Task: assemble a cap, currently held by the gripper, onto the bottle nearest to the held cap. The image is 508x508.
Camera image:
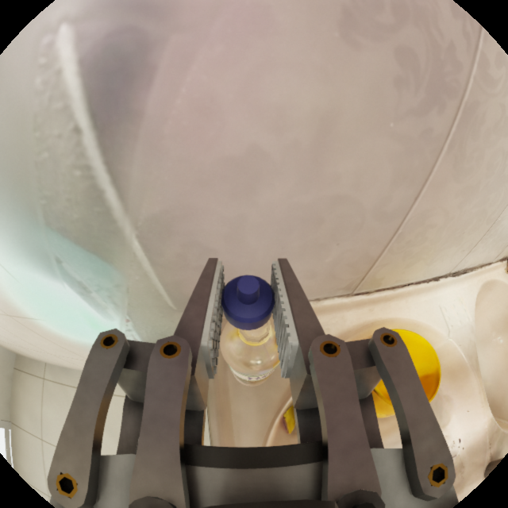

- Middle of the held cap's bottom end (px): [247, 306]
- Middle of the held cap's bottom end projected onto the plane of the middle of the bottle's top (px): [248, 326]
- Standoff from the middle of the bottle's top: 30.9 mm

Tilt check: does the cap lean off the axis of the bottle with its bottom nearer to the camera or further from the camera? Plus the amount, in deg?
Nearer, 0.2°
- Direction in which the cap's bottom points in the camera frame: [-0.03, 0.62, 0.79]
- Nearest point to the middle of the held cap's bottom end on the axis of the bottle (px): [256, 304]
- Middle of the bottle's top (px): [255, 325]
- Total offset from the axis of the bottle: 4.6 mm
